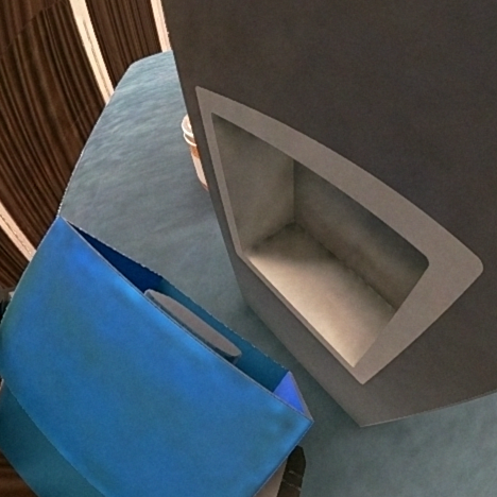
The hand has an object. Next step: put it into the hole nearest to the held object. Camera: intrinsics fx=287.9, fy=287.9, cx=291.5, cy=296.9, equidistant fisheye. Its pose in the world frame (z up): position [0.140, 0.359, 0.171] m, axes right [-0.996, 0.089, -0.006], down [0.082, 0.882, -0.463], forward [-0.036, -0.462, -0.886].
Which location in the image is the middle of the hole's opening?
[292, 254]
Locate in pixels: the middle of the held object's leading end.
[201, 317]
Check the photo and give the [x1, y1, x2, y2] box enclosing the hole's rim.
[210, 111, 432, 368]
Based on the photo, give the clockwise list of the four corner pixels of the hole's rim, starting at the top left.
[210, 111], [432, 261], [353, 368], [242, 253]
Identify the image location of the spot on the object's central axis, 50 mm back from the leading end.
[114, 451]
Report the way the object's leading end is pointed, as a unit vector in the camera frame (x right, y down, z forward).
[0.58, -0.80, 0.14]
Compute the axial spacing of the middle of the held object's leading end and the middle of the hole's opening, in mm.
31 mm
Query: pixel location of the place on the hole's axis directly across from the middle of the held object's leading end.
[202, 318]
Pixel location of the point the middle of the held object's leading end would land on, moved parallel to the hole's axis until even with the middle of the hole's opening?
[291, 252]
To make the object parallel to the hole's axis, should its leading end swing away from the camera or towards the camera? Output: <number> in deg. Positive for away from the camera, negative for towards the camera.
6
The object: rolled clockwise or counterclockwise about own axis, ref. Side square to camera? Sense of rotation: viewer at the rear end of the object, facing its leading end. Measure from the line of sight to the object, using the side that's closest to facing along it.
Counterclockwise
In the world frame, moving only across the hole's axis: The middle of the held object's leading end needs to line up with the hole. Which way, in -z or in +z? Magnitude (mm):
-z, 1 mm
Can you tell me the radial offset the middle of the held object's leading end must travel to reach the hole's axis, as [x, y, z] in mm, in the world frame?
[-0.1, 0.1, -0.6]
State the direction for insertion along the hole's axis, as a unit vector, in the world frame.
[-0.81, -0.58, 0.00]
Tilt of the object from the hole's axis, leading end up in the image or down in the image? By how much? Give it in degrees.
Up, 18°
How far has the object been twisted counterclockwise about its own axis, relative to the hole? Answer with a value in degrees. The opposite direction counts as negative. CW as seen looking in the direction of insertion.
-16
